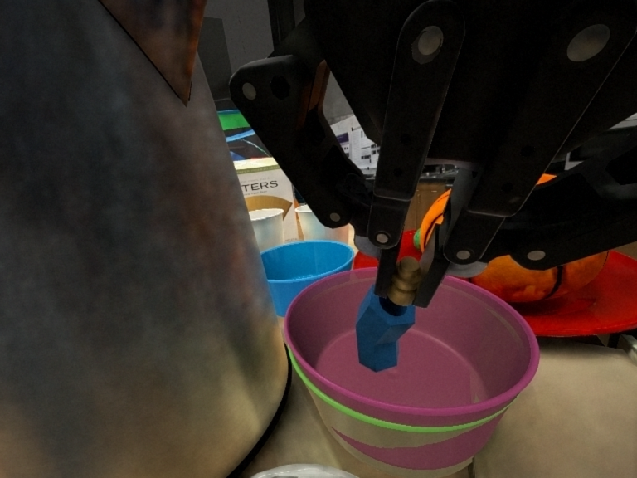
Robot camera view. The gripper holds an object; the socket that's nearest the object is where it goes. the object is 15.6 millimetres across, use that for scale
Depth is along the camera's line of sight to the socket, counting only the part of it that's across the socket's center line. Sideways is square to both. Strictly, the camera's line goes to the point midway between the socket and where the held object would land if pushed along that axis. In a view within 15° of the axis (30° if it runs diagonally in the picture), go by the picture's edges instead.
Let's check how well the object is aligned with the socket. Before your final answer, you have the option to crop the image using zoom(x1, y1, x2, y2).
zoom(370, 240, 470, 340)
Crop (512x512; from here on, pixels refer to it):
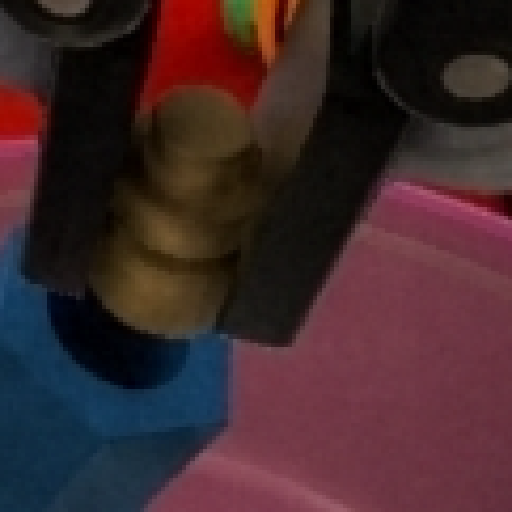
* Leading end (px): [161, 268]
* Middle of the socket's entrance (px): [118, 318]
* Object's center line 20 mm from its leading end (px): [196, 149]
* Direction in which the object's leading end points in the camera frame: [0.09, 0.69, 0.72]
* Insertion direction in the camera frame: [-0.18, 0.69, 0.71]
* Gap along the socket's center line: 14.3 mm
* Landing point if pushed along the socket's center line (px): [106, 338]
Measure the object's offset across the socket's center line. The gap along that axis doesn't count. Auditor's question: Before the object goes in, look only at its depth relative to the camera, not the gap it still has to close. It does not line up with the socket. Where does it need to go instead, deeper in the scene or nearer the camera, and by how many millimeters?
Deeper in the scene, 3.2 mm
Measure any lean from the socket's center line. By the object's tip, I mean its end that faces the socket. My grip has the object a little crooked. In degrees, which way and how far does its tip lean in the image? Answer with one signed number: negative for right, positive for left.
-11°
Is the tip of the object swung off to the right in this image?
Yes.
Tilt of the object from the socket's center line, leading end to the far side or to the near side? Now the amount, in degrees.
Far side, 11 degrees
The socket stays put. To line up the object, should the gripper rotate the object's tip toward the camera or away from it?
Rotate the tip 11° toward the camera.
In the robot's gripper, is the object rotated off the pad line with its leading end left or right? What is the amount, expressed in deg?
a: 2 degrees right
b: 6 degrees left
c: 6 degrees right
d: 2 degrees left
a
